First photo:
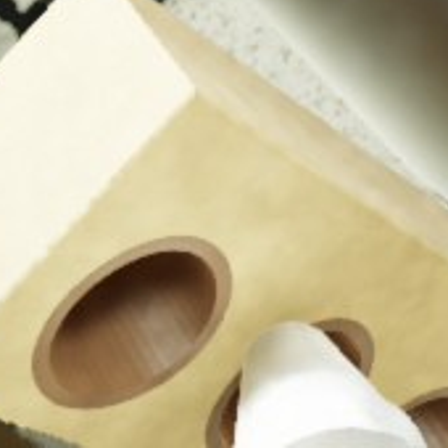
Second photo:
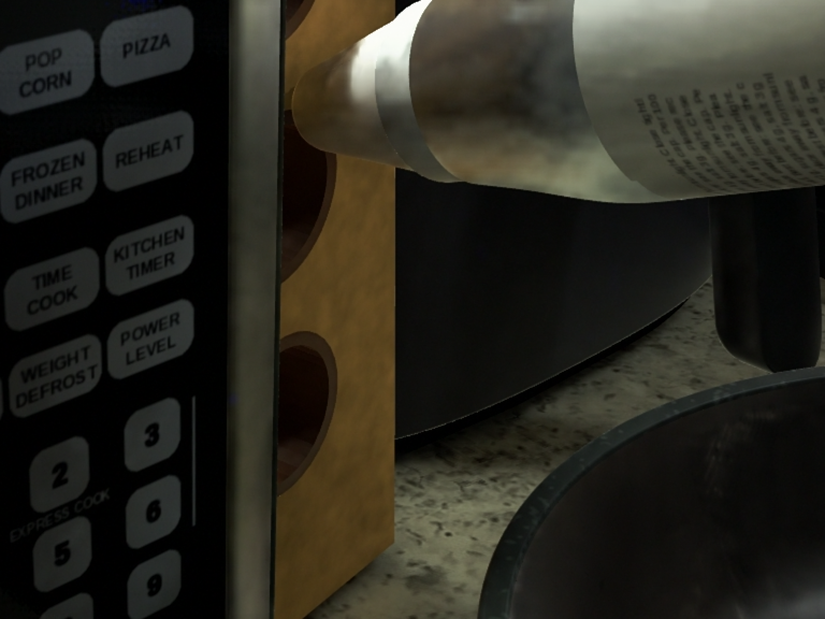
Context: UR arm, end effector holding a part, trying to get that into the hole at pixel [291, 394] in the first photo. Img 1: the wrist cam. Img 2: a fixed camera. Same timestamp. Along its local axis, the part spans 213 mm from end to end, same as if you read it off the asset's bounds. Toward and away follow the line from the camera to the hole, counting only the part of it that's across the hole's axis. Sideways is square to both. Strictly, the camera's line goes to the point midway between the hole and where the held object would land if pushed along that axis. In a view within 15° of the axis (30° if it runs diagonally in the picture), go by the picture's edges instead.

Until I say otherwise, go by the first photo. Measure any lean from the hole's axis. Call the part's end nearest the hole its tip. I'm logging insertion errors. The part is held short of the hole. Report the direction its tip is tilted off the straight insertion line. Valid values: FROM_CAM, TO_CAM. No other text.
FROM_CAM
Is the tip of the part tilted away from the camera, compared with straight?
Yes
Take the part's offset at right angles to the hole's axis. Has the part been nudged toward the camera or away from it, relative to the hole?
Toward it
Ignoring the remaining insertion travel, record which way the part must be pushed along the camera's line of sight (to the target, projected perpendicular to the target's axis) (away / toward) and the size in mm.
Away, 21.0 mm
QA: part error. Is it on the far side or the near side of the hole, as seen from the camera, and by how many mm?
Near side, 21.0 mm
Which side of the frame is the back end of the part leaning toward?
Left
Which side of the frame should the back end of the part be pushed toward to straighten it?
Right
